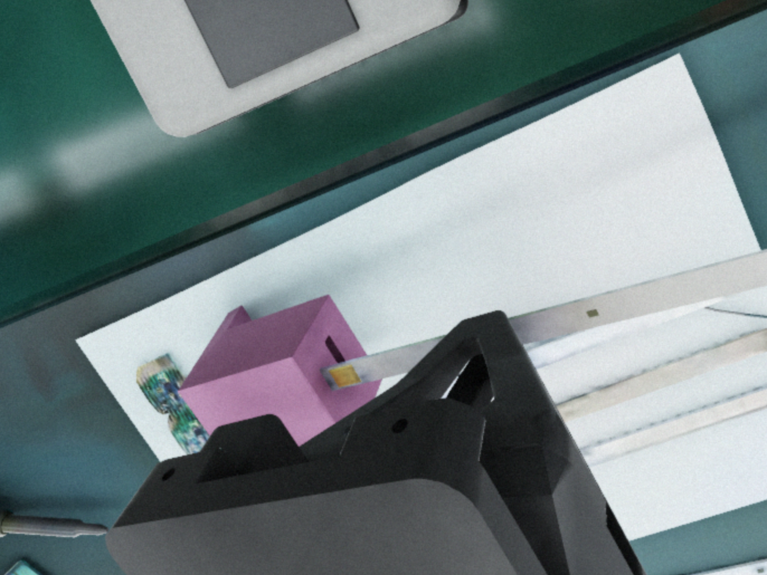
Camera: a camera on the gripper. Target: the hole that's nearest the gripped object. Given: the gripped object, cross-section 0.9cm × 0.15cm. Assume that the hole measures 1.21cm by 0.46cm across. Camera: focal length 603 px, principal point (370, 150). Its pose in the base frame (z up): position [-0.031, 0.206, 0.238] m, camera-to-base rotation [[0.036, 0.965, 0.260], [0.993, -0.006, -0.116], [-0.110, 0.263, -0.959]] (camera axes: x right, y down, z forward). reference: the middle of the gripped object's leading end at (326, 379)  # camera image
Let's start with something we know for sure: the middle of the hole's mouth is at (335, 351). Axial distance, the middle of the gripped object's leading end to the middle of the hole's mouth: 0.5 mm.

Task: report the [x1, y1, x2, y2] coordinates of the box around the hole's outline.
[324, 334, 345, 369]

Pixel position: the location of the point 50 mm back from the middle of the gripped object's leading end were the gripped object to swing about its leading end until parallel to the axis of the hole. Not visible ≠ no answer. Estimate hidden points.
(454, 344)

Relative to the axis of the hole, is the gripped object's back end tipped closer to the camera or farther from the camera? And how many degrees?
Closer, 0.3 degrees

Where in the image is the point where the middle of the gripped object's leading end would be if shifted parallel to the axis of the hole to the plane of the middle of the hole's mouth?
(325, 379)

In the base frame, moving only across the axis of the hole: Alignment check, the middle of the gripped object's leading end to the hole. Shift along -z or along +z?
-z

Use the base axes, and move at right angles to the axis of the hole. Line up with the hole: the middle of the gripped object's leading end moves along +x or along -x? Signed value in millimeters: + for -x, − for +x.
3.1

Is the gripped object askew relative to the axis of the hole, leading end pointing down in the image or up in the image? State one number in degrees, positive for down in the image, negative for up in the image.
-0.7

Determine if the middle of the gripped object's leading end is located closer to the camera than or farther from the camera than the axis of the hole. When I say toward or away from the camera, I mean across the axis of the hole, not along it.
Closer

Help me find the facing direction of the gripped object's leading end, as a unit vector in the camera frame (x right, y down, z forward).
[-0.82, 0.37, 0.44]

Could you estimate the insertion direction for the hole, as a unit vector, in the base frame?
[0.45, -0.87, -0.22]

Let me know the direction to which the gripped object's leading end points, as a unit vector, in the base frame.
[0.44, -0.87, -0.23]

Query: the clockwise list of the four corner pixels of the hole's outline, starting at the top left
(328, 334), (345, 360), (341, 369), (324, 342)
